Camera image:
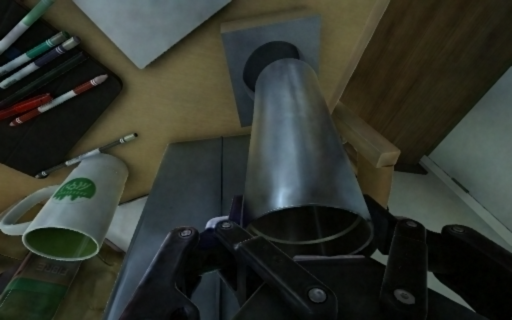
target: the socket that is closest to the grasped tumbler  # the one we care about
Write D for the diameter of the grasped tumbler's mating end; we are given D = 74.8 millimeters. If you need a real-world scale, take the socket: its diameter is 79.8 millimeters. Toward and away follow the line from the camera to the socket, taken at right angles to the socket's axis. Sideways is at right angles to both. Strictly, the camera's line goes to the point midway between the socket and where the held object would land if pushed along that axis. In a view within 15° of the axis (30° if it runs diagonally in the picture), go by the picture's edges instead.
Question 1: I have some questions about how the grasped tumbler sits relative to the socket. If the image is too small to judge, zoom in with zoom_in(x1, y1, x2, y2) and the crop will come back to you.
zoom_in(160, 20, 460, 320)
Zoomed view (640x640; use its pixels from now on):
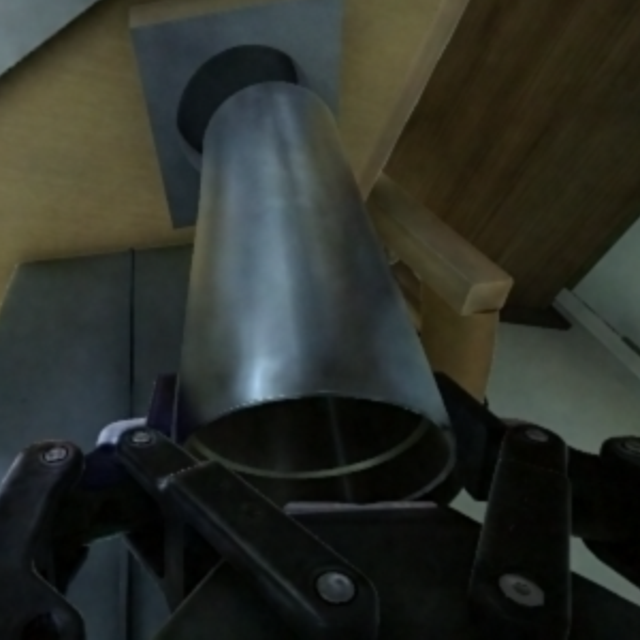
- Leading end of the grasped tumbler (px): (269, 147)
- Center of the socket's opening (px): (246, 121)
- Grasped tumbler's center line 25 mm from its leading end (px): (272, 170)
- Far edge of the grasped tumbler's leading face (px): (295, 196)
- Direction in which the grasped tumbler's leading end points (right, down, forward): [0.03, -0.71, 0.70]

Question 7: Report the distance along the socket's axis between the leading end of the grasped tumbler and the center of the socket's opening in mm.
Unclear at this size: about 0 to 18 mm. A closer look would help.
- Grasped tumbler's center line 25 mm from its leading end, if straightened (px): (280, 166)
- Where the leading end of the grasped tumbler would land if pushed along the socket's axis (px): (263, 137)

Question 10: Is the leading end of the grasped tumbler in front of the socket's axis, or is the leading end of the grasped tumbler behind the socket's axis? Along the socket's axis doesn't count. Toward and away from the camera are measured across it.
Behind

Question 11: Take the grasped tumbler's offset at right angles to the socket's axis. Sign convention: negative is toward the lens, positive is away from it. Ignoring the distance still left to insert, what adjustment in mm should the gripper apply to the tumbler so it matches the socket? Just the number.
-14

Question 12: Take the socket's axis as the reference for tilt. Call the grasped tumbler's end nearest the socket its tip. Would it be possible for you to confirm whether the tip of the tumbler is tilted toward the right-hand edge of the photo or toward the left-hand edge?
It is tilted toward the right-hand edge.

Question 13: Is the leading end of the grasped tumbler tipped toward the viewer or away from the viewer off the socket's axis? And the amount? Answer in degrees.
0 degrees
